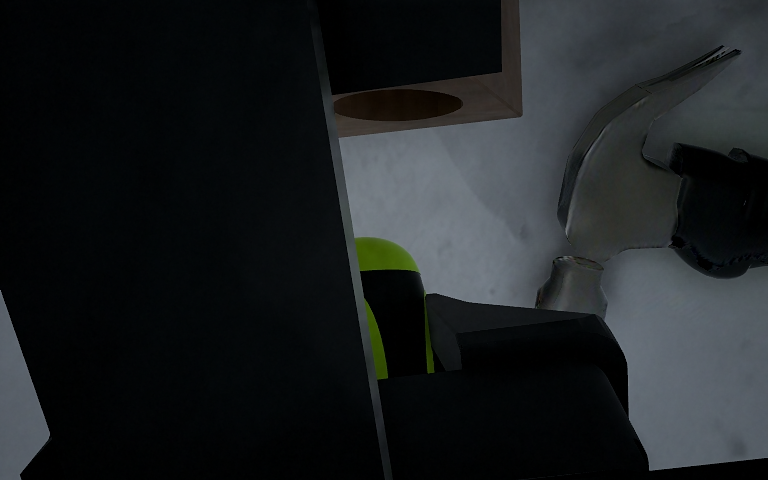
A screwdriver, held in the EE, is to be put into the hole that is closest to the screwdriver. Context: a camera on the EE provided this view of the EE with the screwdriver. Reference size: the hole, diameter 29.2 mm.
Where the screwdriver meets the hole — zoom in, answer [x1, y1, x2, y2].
[130, 0, 540, 410]
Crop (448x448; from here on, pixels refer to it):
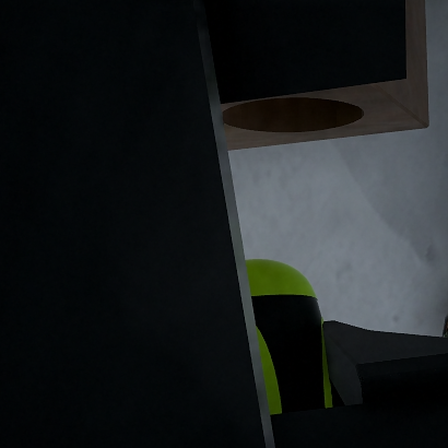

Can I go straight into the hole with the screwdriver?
Not yet. Tilt the screwdriver's back end 4 deg left and 8 deg away from the camera, pivoting on its leading end. Move the screwdriver 8.9 mm right and 4.0 mm towards the camera. Then guide it straight in.

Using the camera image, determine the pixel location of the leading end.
(250, 260)

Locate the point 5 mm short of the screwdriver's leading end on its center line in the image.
(252, 284)

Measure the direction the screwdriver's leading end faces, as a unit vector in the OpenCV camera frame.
[-0.10, -0.98, 0.20]

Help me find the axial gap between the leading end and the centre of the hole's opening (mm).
28.7 mm

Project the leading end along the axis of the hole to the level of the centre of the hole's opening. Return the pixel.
(247, 121)

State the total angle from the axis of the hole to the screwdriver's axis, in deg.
9 deg
